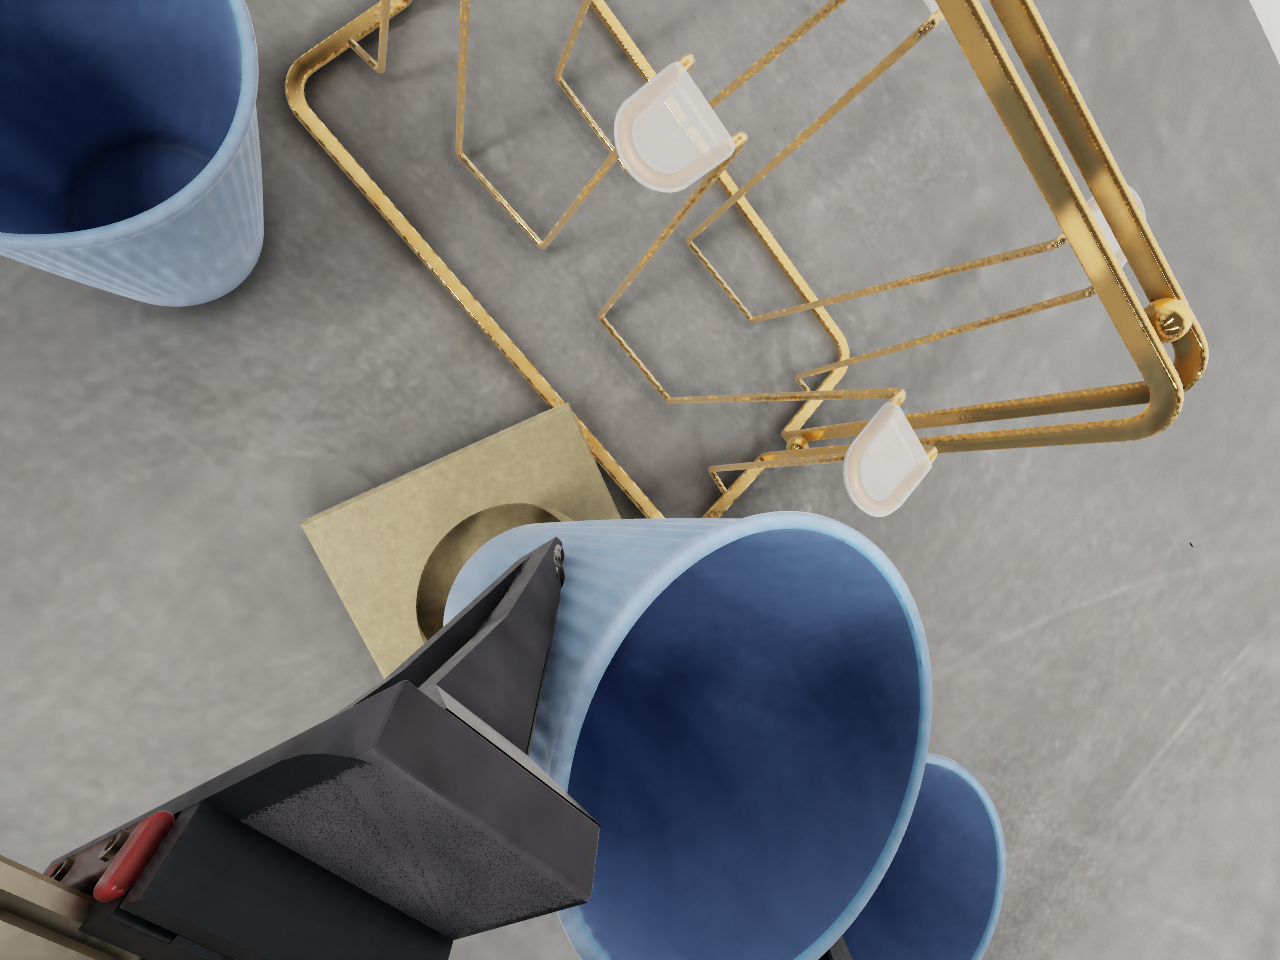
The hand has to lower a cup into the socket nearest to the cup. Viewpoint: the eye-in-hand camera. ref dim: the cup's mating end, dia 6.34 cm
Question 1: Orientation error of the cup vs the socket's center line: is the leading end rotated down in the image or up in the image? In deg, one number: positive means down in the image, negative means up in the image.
-3

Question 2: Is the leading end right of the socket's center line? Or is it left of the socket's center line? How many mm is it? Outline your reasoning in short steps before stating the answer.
Leading end at (534, 614), socket at (517, 599)
Gap along the axis ≈ 21.2 mm
Pushed straight in, it lands at (521, 602)
Its miss has a component of 3.5 px right
Scale that way ≈ 2.99 px/mm
Offset = 3.5 / 2.99 = 1.2 mm
Answer: right, 1.2 mm

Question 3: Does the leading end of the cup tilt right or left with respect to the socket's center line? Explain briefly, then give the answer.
Leading end at (534, 614)
50 mm back along its center line: (614, 662)
If it were straight, that would be at (580, 655)
The difference has a component of 35.9 px right
At about 4.02 px/mm, that's 35.9 / 4.02 = 8.9 mm
Its tail end leans asin(8.9 / 50) = 10° that way, so its leading end points left
Answer: left

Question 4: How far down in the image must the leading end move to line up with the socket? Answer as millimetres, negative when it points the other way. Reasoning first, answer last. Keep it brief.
Leading end at (534, 614), socket at (517, 599)
Gap along the axis ≈ 21.2 mm
Pushed straight in, it lands at (521, 602)
Its miss has a component of 2.9 px down in the image
Scale that way ≈ 2.98 px/mm
Offset = 2.9 / 2.98 = 1.0 mm
Answer: -1.0
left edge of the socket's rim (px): (416, 606)
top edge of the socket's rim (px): (517, 503)
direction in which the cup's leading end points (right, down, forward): [-0.52, -0.06, 0.85]
